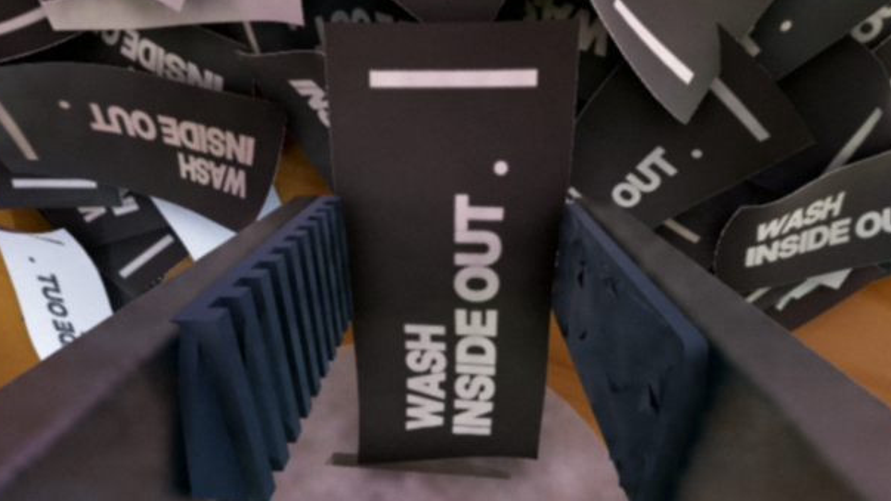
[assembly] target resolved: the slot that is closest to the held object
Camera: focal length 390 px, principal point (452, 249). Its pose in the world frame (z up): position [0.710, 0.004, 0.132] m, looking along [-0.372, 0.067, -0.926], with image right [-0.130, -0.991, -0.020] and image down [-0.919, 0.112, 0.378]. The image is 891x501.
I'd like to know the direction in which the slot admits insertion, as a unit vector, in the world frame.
[-0.96, 0.26, 0.00]
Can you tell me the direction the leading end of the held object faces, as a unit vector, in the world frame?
[-0.99, 0.13, 0.07]
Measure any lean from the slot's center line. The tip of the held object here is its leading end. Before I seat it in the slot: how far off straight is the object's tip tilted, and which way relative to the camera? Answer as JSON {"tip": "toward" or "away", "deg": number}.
{"tip": "toward", "deg": 4}
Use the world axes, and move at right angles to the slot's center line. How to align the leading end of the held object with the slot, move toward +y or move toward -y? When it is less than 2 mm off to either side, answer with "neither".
+y
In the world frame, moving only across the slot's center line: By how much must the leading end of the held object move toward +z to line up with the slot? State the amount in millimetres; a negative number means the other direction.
0
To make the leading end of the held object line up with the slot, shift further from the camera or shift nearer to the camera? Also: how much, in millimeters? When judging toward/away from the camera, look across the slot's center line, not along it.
Nearer, 1 mm
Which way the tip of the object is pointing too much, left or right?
It points too much to the right.
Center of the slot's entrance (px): (419, 465)
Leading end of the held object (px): (448, 461)
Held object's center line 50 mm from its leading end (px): (448, 247)
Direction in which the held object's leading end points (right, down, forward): [0.00, 0.95, 0.31]
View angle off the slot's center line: 39°
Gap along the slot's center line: 2 mm
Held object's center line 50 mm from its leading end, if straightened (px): (486, 257)
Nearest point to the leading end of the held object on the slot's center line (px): (420, 459)
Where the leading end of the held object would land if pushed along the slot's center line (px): (447, 466)
